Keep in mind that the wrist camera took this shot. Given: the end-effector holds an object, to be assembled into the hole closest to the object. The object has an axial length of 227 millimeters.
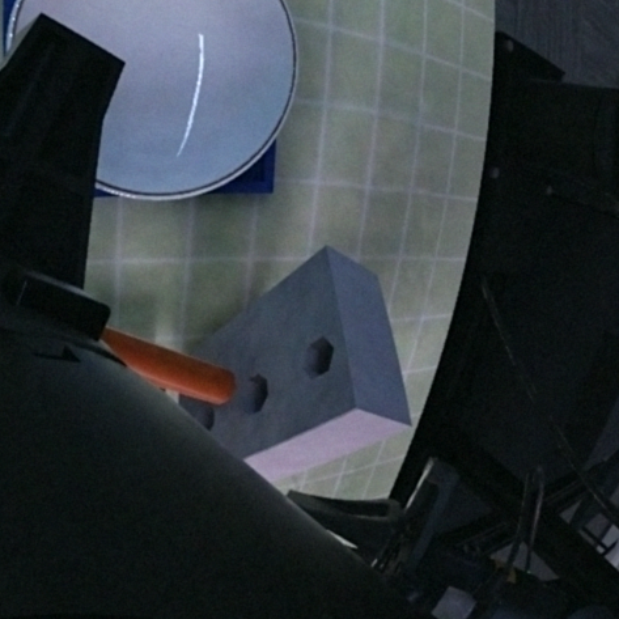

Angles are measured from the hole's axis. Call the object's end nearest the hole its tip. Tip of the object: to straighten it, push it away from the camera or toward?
Toward

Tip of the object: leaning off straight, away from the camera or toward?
Away

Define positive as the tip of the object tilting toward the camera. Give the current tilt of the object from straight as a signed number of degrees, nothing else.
-9

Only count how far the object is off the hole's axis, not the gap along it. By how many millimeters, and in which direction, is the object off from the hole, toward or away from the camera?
13 mm away from the camera

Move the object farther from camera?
No

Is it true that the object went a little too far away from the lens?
Yes
